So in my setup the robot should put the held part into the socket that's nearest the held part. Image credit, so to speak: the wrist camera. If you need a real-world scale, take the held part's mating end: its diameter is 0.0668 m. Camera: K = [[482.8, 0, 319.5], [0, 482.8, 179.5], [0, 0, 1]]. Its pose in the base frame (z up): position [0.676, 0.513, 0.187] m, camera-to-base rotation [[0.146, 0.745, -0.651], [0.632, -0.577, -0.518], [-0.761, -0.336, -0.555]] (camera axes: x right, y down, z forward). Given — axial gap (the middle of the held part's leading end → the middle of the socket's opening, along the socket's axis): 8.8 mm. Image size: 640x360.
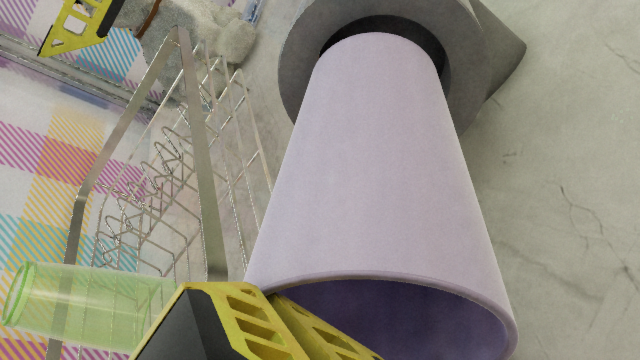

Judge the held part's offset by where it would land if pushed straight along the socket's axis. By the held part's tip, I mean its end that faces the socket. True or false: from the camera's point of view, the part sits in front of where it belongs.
True

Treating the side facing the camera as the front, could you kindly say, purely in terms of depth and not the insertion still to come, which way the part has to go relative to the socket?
Toward the back

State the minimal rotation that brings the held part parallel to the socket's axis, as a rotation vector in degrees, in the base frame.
[-3, -9, 8]

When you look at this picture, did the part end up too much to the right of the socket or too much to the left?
left

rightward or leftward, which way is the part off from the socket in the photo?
leftward

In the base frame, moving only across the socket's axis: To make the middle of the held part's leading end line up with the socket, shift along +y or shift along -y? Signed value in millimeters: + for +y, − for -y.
0

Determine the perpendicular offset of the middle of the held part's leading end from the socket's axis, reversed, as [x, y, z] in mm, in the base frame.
[1.4, 0.3, -4.2]

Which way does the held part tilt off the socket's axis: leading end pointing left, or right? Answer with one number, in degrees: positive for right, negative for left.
-1.1

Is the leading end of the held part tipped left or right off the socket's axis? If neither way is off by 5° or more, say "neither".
neither

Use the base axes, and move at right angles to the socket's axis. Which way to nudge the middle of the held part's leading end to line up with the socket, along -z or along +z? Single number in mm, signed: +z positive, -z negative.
-4

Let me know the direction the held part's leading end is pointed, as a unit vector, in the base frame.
[-0.97, 0.15, -0.17]

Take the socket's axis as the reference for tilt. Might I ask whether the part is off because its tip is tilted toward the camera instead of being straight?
Yes

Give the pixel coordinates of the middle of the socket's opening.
x=380, y=83

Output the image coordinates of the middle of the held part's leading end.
x=373, y=86

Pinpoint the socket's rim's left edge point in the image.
x=312, y=82

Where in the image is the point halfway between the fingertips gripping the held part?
x=249, y=300

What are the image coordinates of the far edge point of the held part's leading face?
x=371, y=131

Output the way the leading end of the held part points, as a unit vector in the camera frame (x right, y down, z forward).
[0.08, -0.76, 0.65]

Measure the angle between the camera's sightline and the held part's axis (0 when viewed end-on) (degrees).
38.2°

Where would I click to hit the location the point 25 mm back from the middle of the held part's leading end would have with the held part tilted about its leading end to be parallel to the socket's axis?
x=372, y=110

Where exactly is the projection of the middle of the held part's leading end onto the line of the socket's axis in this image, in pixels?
x=380, y=91

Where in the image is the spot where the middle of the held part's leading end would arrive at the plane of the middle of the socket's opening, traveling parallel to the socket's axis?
x=373, y=78
